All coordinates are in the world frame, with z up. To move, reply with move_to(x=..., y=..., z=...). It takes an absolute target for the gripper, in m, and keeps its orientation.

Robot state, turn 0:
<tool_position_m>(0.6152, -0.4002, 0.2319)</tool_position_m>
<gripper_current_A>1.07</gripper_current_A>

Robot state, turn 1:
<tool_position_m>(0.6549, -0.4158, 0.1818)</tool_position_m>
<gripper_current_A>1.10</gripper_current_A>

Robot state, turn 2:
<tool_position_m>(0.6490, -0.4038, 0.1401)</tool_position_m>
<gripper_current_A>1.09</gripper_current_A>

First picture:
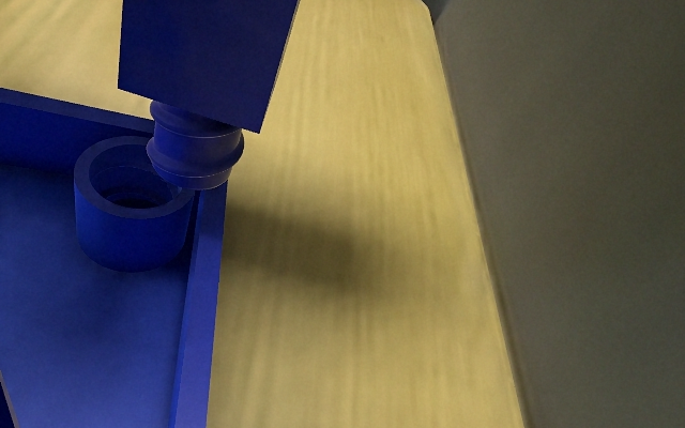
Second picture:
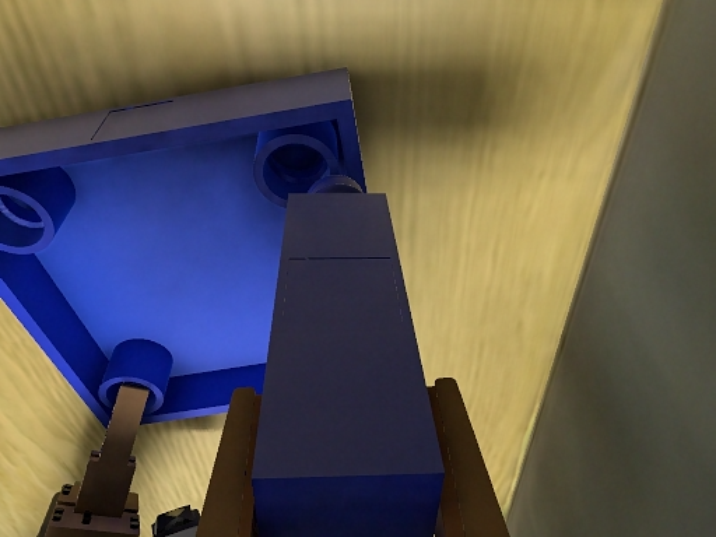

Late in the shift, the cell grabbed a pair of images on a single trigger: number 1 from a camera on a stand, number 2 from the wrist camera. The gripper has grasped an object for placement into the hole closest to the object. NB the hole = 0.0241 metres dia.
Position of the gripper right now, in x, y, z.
(0.6490, -0.4038, 0.1401)

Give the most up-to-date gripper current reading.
1.09 A

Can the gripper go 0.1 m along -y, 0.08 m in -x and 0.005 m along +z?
move_to(x=0.5690, y=-0.5038, z=0.1451)

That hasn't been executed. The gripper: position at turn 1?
(0.6549, -0.4158, 0.1818)
